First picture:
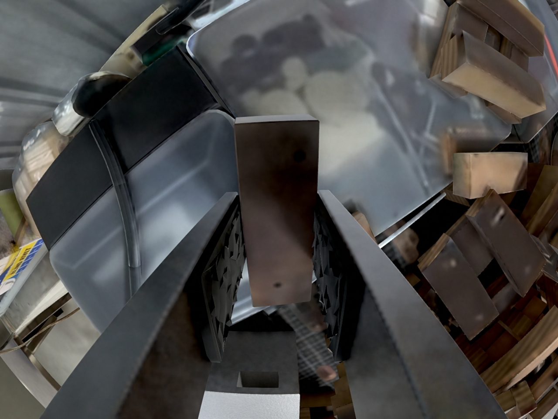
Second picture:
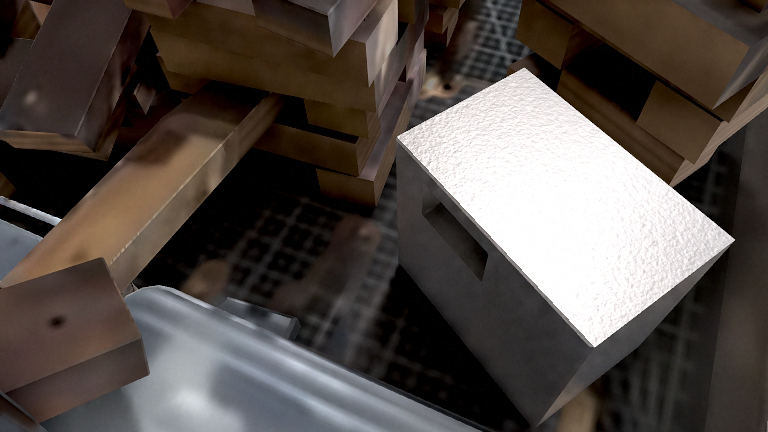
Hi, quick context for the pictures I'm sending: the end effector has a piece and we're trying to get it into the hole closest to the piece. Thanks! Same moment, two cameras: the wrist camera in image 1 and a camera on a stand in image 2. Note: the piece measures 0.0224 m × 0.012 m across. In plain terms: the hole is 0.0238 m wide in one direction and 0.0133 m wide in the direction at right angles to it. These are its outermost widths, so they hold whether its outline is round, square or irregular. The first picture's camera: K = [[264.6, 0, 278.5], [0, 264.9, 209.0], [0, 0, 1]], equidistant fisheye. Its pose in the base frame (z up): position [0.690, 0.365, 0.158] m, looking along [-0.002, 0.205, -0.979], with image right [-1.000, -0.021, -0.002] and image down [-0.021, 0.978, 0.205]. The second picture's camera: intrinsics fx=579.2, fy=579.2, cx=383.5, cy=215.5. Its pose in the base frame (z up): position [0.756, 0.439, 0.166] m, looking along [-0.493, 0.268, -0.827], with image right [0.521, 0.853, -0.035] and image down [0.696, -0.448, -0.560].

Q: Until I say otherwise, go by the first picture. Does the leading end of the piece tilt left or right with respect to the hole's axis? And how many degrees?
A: Right, 1.0°

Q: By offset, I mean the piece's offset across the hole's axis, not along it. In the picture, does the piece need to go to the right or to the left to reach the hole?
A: It needs to go to the left.

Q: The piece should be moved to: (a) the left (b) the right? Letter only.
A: a

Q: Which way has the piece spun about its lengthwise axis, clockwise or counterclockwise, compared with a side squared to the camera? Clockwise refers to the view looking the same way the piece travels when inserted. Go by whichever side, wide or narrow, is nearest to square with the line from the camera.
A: Counterclockwise

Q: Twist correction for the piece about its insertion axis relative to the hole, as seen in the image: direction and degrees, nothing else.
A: clockwise 7.1°

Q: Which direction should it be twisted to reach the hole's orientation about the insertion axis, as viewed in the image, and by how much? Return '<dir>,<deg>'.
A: clockwise,7.1

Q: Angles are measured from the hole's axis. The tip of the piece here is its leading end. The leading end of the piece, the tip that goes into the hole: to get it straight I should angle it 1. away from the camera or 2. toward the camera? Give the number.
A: 2

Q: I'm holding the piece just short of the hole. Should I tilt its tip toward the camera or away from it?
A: Toward the camera.

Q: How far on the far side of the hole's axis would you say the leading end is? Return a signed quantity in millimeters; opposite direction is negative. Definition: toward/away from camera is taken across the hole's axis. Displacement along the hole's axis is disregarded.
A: -16.6

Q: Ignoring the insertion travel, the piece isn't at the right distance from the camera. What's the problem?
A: It's too close to the camera.

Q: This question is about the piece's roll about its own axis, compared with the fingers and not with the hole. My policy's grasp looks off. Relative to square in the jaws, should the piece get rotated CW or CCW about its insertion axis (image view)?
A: CW

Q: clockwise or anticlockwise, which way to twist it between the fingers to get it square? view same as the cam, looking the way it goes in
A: clockwise

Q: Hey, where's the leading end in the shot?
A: [280, 294]

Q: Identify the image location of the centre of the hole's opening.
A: [258, 379]

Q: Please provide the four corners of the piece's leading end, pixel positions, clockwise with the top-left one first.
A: [251, 286], [304, 280], [310, 301], [252, 308]

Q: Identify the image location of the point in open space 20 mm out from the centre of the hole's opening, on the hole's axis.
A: [255, 355]

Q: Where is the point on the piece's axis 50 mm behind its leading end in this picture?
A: [276, 174]

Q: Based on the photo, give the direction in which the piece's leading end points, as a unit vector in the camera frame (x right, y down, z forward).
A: [0.02, 0.88, 0.47]

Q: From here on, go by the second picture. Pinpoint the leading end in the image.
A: [126, 313]

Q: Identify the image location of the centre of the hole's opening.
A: [452, 232]

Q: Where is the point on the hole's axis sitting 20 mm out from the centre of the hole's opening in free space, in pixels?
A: [382, 276]

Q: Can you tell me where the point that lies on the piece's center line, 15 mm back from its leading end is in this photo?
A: [39, 346]

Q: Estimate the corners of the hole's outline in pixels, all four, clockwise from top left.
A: [423, 182], [488, 253], [481, 282], [421, 214]

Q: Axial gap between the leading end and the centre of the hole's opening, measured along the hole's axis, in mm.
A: 68.7 mm

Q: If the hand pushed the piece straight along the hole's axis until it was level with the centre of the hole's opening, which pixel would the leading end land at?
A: [416, 151]

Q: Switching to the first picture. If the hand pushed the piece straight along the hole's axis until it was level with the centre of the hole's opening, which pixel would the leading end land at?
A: [283, 399]

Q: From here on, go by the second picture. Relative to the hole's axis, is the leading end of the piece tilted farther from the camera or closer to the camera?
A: Farther

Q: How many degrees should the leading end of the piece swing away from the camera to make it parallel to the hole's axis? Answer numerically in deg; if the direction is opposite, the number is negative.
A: -14.2
